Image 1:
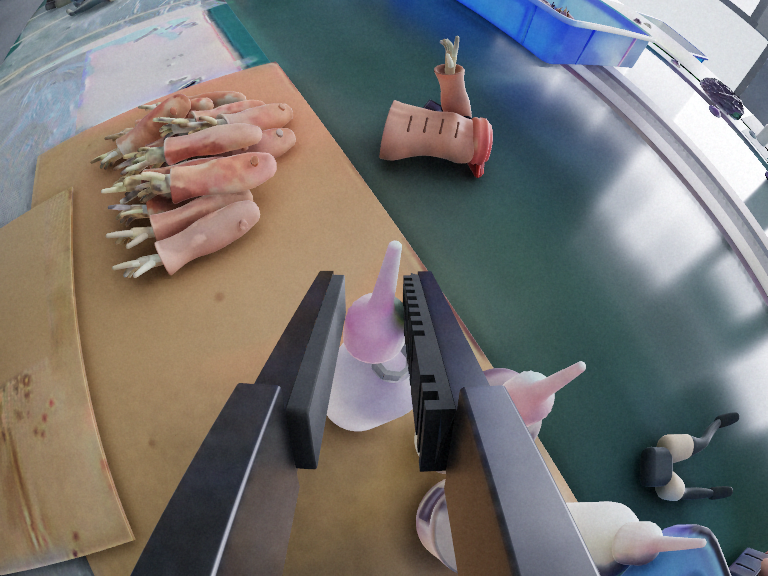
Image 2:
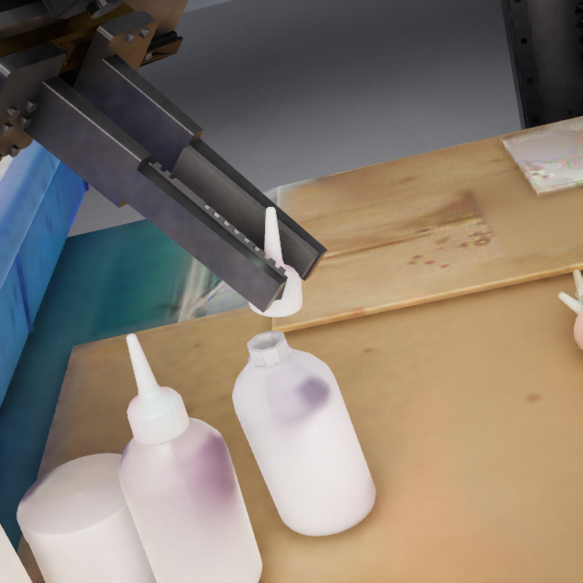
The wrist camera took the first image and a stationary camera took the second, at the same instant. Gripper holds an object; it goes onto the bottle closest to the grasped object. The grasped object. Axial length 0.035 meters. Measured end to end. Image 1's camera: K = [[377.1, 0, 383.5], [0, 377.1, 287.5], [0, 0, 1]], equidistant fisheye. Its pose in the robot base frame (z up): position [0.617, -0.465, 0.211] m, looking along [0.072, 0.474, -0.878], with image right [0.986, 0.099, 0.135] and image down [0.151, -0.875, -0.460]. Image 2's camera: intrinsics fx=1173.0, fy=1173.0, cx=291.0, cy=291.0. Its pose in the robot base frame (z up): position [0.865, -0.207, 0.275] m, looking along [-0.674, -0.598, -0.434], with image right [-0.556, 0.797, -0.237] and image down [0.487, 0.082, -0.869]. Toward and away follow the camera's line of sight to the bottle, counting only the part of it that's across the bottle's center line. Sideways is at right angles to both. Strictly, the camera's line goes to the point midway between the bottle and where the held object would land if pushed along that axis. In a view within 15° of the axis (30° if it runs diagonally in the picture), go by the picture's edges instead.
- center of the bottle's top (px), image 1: [394, 356]
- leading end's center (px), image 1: [372, 339]
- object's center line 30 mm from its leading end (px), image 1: [389, 260]
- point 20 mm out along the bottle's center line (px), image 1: [407, 332]
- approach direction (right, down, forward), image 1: [-0.13, 0.46, 0.88]
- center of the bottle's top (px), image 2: [266, 341]
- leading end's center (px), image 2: [275, 305]
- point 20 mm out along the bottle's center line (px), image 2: [249, 284]
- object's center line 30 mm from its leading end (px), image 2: [272, 221]
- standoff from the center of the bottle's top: 8.7 mm
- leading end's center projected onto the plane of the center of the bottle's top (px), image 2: [282, 328]
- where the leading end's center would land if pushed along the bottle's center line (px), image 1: [369, 349]
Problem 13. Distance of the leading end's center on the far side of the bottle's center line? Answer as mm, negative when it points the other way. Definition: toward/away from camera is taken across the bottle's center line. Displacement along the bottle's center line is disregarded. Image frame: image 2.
4.8
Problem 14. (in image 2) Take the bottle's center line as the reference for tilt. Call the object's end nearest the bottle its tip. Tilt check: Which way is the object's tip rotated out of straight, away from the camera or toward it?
The tip is rotated 9° away from the camera.
